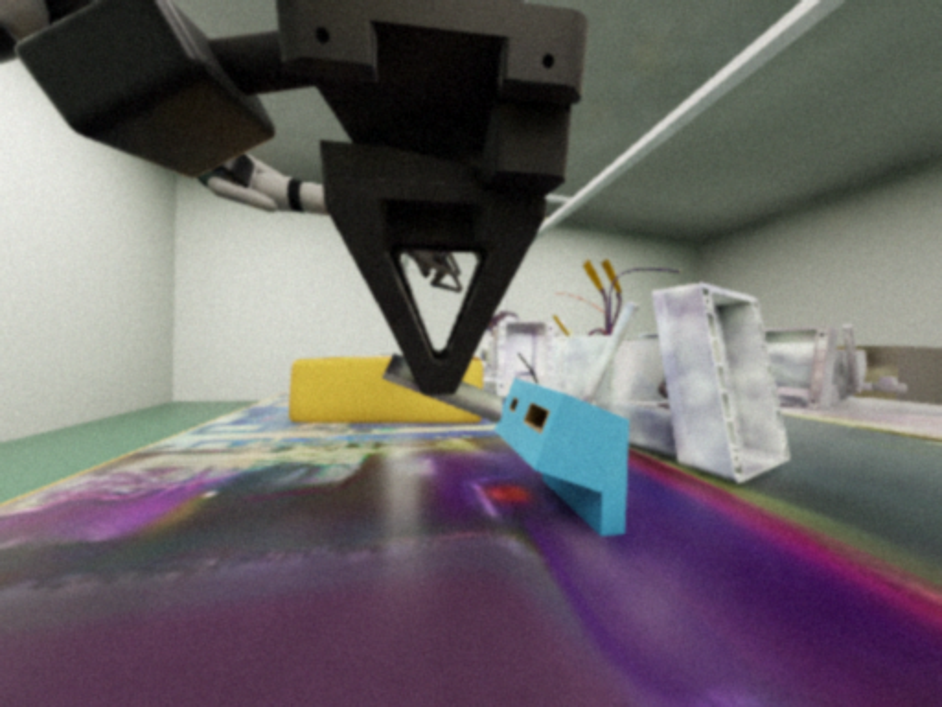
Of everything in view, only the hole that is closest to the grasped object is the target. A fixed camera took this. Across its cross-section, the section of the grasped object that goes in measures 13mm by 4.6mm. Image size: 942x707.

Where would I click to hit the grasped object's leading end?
(499, 409)
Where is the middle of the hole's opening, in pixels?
(535, 417)
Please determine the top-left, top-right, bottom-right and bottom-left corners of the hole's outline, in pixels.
(531, 403), (548, 411), (540, 432), (524, 421)
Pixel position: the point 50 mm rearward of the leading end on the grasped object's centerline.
(398, 369)
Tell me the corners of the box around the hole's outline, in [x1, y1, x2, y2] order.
[524, 403, 548, 432]
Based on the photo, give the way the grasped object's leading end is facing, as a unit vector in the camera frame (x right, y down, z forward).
[0.90, 0.39, 0.20]
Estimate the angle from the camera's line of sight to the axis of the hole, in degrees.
62°
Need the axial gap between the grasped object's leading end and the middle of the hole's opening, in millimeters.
17.7 mm
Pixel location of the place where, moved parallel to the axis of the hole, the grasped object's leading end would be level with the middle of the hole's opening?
(531, 422)
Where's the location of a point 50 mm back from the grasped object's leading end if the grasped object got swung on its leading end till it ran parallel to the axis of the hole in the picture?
(397, 371)
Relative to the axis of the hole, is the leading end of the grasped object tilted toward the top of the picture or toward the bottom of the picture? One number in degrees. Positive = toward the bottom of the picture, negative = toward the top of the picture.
1
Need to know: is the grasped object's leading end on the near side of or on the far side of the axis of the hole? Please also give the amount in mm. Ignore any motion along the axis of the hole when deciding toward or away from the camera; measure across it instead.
Far side, 1.8 mm
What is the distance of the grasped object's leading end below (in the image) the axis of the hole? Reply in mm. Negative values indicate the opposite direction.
2.9
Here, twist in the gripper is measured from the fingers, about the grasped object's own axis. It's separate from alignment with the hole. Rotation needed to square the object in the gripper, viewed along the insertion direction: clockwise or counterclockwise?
Counterclockwise
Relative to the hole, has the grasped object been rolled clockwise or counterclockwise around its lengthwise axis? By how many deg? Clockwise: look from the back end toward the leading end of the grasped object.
Unclear from this view: probably between 47° clockwise and 16° clockwise. A closer look or another angle would help.
